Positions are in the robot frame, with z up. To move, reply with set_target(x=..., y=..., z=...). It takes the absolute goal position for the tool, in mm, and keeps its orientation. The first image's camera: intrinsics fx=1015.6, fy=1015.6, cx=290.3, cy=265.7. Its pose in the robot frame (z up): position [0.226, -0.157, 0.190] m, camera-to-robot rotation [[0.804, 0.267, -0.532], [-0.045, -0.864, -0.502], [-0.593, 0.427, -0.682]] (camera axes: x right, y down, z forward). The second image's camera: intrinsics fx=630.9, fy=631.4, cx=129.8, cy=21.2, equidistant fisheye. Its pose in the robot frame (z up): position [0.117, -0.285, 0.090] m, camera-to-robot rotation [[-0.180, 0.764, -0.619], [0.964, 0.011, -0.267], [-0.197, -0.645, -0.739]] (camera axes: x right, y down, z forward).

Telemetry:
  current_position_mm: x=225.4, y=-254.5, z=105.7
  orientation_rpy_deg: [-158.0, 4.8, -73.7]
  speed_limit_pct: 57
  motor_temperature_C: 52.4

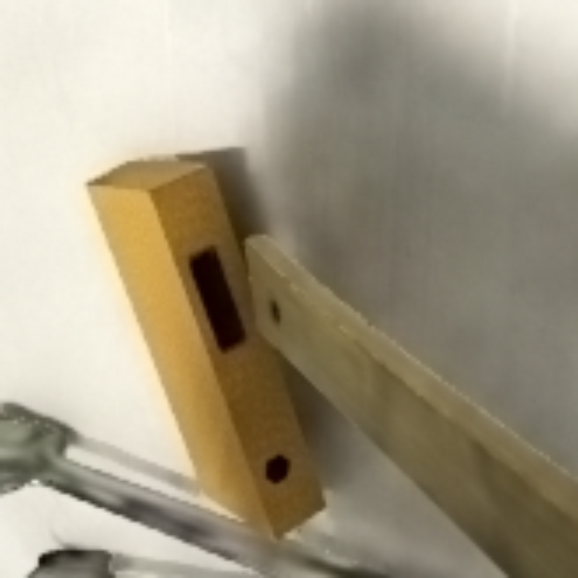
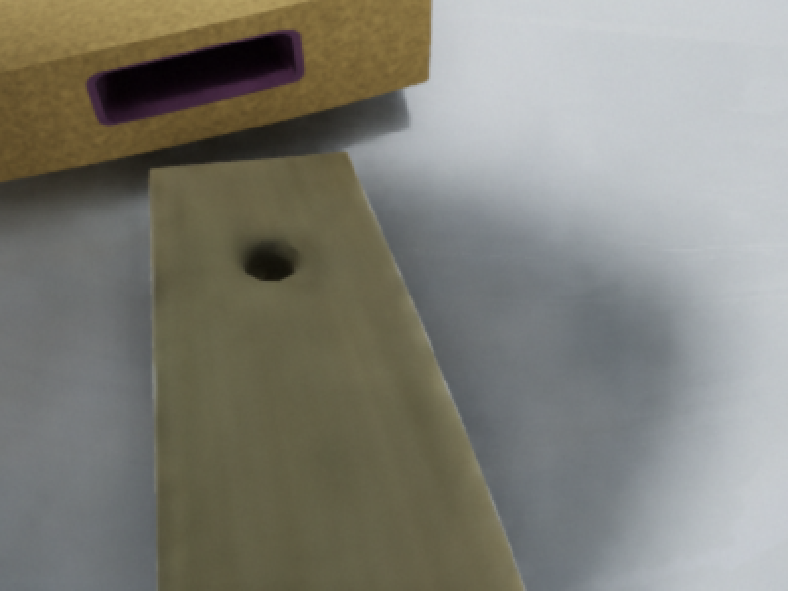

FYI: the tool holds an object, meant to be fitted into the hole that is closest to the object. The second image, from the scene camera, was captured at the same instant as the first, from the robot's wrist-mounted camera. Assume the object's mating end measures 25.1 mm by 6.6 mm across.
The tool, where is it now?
x=225.4, y=-254.5, z=105.7
